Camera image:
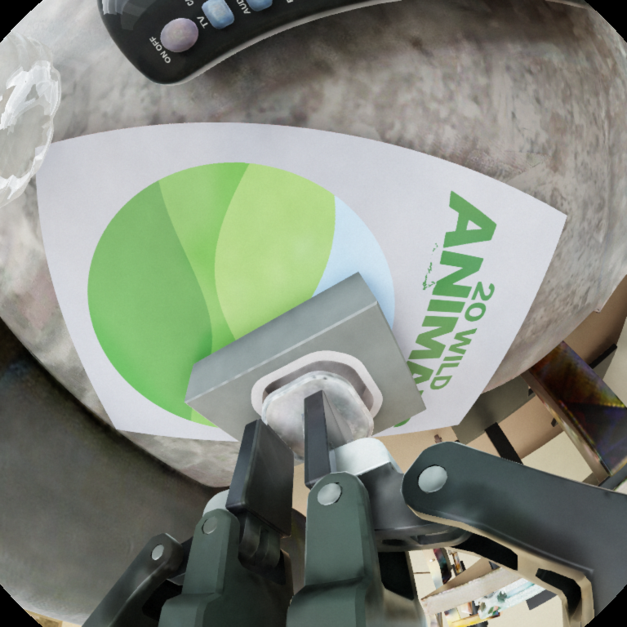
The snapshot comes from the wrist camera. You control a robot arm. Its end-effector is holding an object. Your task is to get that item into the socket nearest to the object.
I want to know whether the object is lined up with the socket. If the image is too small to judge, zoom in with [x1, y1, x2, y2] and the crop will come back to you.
[210, 260, 430, 480]
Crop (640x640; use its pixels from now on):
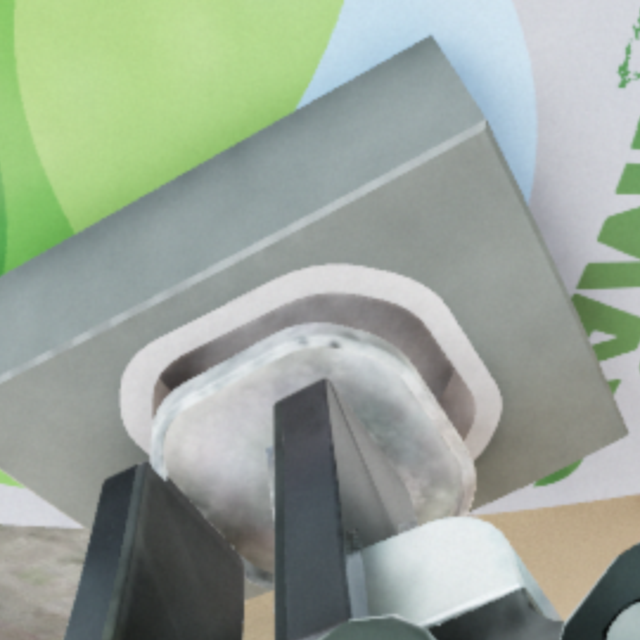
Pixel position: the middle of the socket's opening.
(321, 421)
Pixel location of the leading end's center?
(316, 466)
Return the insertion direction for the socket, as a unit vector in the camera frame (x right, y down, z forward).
[-0.14, -0.54, 0.83]
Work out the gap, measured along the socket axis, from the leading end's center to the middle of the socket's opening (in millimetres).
7.3
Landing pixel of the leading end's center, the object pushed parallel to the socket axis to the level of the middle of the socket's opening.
(307, 421)
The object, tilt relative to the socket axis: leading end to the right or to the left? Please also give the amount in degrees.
0°
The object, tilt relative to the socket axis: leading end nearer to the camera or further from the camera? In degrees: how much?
14° further
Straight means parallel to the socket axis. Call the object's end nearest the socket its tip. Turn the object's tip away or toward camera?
toward
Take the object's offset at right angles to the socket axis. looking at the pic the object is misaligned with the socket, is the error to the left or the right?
to the left
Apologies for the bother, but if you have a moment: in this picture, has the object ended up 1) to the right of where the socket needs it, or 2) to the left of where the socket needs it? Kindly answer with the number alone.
2
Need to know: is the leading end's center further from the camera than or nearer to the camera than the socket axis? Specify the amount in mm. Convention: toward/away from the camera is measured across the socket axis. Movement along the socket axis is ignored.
0.5 mm nearer
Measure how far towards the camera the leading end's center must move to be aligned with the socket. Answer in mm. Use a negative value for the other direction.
-0.5
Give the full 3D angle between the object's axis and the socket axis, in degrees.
14
